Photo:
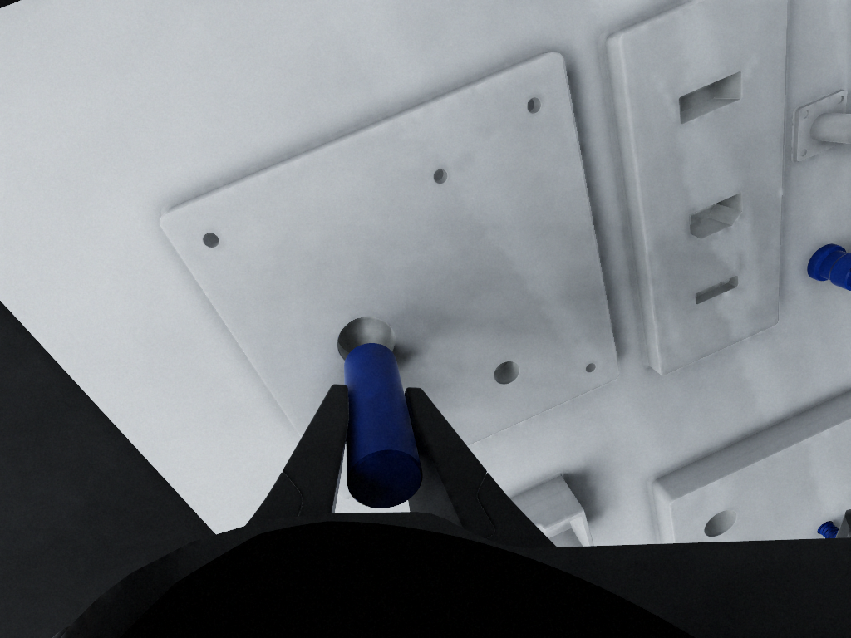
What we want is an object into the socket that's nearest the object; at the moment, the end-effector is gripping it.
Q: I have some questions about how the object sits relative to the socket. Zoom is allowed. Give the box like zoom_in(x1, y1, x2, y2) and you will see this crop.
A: zoom_in(280, 280, 510, 510)
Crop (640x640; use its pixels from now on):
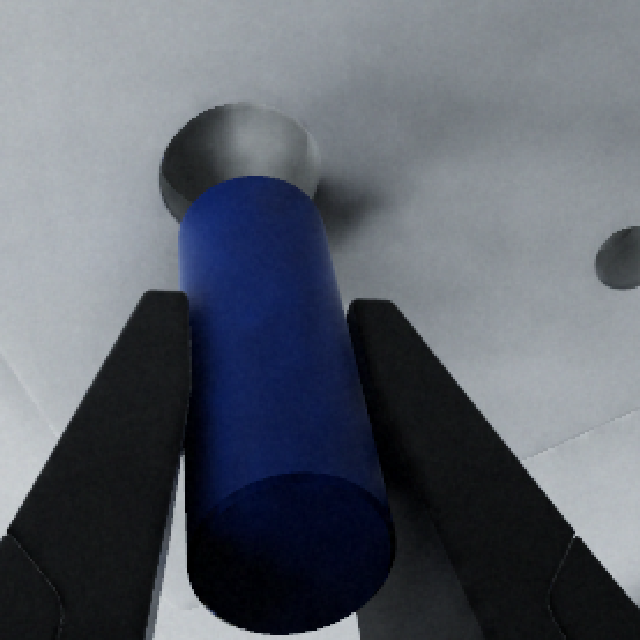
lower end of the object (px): [251, 238]
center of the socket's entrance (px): [240, 175]
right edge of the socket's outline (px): [318, 156]
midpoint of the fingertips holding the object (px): [248, 333]
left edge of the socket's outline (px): [162, 194]
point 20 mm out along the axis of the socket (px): [265, 274]
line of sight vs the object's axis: 30 deg
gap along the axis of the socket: 2.3 mm
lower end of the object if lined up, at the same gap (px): [243, 185]
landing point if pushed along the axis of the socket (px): [249, 228]
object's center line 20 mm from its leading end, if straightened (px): [277, 345]

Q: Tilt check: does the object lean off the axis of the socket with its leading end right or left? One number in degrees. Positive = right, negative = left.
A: 3

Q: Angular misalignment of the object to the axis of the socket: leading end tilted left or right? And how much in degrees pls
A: 3 deg right

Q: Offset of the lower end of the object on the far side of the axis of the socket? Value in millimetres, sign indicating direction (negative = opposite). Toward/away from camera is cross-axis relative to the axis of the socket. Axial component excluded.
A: 6.7

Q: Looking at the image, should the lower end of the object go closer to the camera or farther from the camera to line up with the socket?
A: closer
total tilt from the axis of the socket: 4 deg
